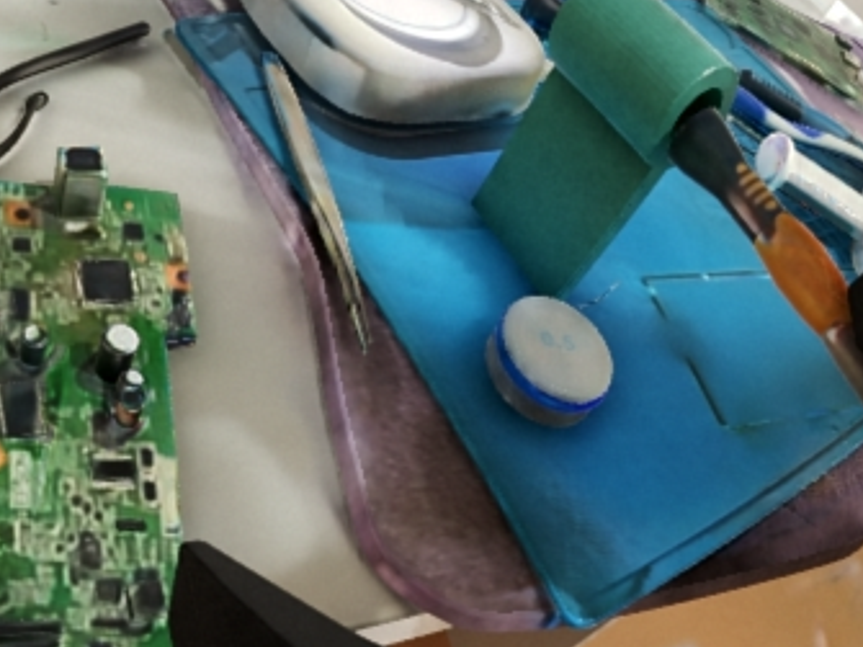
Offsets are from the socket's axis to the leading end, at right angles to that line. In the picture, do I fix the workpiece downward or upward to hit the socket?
Fix it upward in the picture.
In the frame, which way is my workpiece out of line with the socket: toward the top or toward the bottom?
bottom
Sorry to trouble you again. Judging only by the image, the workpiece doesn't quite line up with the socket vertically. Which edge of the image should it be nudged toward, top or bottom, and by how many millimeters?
Top, 3 mm
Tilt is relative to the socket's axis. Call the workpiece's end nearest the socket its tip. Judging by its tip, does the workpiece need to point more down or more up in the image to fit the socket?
down
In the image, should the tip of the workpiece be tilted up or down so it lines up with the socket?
down
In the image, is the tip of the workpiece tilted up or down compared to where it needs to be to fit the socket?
up
